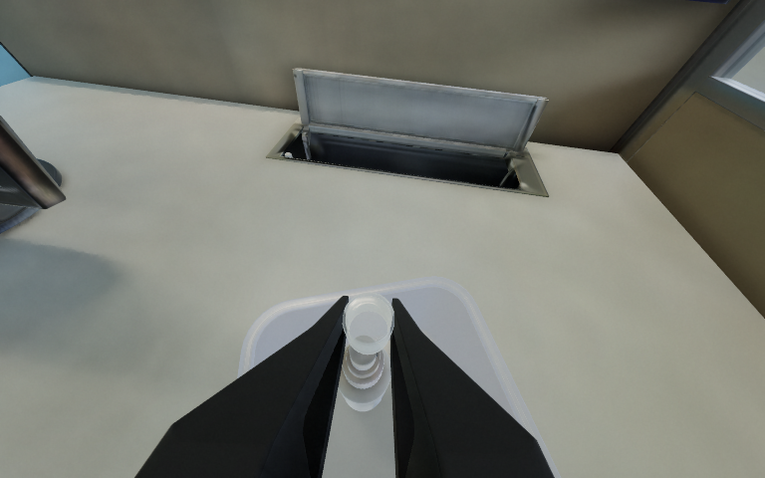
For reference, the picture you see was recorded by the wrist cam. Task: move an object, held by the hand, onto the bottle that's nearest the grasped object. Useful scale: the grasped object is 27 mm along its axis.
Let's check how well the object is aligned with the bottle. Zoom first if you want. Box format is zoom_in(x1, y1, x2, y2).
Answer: zoom_in(310, 280, 420, 390)
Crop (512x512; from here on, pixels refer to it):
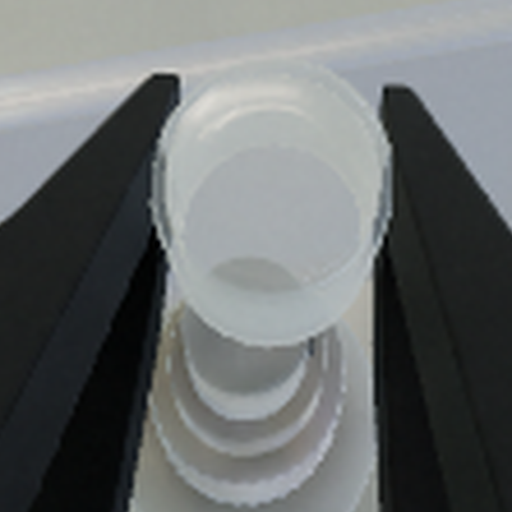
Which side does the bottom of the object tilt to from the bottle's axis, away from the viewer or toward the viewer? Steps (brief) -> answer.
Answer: If it were straight, the object would be seen about 18° from end-on
It's seen about 11° from end-on
Its back end leans 18 - 11 = 7° toward the viewer, so its bottom points away from the viewer
Final answer: away
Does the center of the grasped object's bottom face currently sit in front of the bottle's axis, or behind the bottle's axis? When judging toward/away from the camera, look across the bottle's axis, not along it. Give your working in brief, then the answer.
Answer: Bottom at [272, 236], bottle at [247, 320]
Gap along the axis ≈ 2.2 mm
Pushed straight on, it lands at [272, 243]
Its miss has a component of 77.1 px away from the viewer
Scale that way ≈ 9.82 px/mm
Offset = 77.1 / 9.82 = 7.9 mm
Final answer: behind
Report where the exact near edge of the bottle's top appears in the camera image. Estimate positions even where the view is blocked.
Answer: [245, 393]
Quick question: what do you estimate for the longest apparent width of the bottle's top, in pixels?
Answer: 141
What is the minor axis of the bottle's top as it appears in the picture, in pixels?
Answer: 130
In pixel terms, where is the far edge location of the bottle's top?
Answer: [248, 252]
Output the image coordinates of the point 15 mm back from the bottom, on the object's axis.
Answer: [272, 203]
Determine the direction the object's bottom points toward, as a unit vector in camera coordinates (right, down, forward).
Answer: [-0.05, 0.54, 0.84]
